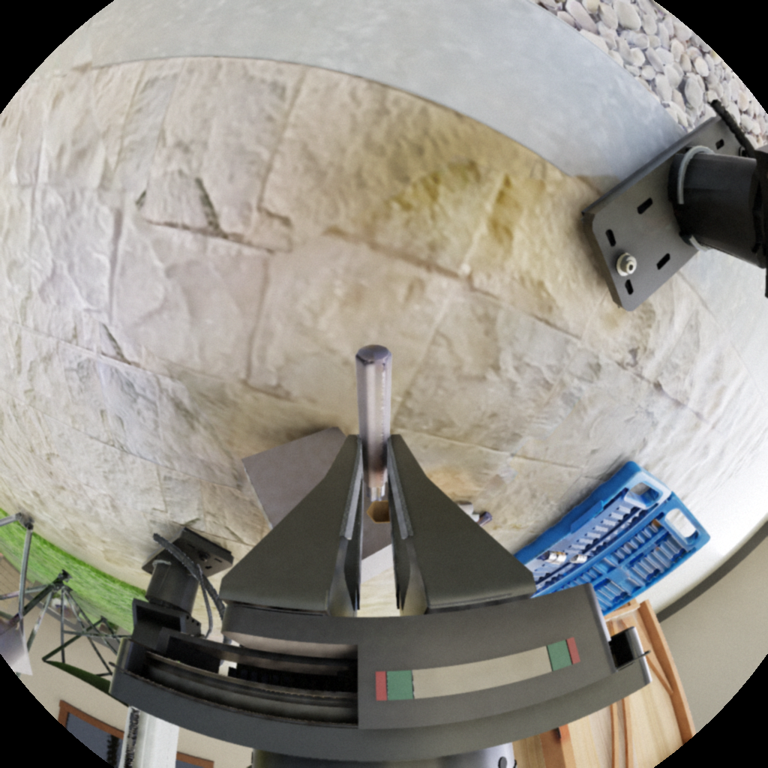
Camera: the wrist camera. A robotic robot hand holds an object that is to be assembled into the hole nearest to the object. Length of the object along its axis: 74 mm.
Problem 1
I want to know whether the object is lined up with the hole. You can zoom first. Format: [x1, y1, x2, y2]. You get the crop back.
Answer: [320, 400, 460, 540]
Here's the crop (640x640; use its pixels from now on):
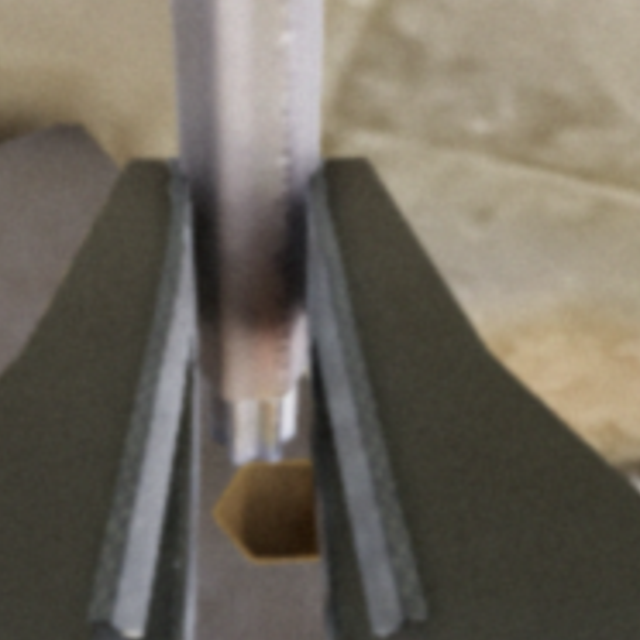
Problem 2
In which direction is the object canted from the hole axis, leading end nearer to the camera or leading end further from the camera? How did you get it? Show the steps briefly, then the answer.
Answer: Leading end at [253, 436]
50 mm back along its center line: [247, 63]
If it were straight, that would be at [282, 28]
The difference has a component of 34.7 px nearer to the camera
At about 7.91 px/mm, that's 34.7 / 7.91 = 4.4 mm
Its tail end leans asin(4.4 / 50) = 5° that way, so its leading end points further from the camera
Answer: further
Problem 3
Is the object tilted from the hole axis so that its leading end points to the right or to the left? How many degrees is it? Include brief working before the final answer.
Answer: Leading end at [253, 436]
50 mm back along its center line: [247, 63]
If it were straight, that would be at [282, 28]
The difference has a component of 30.7 px to the left
At about 13.32 px/mm, that's 30.7 / 13.32 = 2.3 mm
Its tail end leans asin(2.3 / 50) = 3° that way, so its leading end points to the right
Answer: 3° right
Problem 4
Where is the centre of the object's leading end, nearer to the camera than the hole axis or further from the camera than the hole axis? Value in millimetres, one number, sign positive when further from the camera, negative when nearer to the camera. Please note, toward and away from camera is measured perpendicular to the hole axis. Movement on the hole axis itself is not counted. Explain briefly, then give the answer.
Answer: Leading end at [253, 436], hole at [284, 510]
Gap along the axis ≈ 21.6 mm
Pushed straight in, it lands at [245, 555]
Its miss has a component of 48.2 px nearer to the camera
Scale that way ≈ 7.26 px/mm
Offset = 48.2 / 7.26 = 6.6 mm
Answer: -6.6
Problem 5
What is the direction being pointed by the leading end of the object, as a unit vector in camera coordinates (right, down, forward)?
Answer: [-0.01, 0.80, 0.60]
